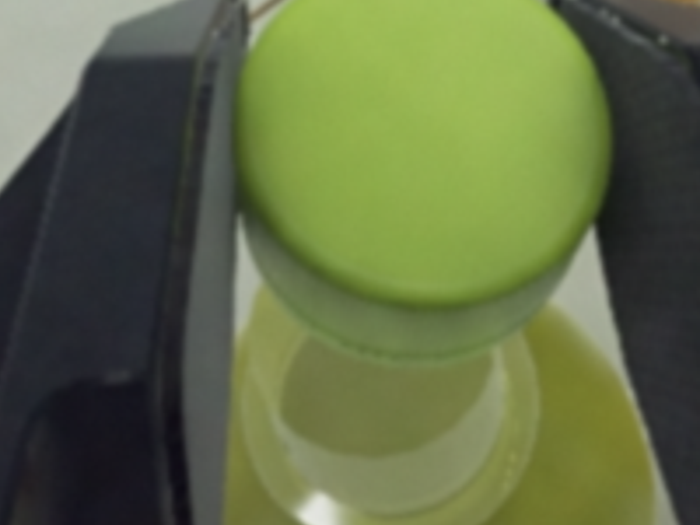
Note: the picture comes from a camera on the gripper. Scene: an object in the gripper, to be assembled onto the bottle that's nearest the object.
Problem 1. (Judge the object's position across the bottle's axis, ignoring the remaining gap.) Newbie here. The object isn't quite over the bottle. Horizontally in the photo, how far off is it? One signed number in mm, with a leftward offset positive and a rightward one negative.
-5.7 mm

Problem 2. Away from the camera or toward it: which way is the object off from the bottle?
away

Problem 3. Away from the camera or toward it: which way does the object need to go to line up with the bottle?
toward

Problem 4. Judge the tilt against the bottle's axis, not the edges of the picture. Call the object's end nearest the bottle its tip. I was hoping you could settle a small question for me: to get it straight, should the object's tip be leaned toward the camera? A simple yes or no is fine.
Yes

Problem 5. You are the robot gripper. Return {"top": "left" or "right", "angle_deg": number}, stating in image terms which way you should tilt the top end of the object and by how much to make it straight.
{"top": "left", "angle_deg": 7}

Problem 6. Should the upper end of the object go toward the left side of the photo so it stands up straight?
Yes
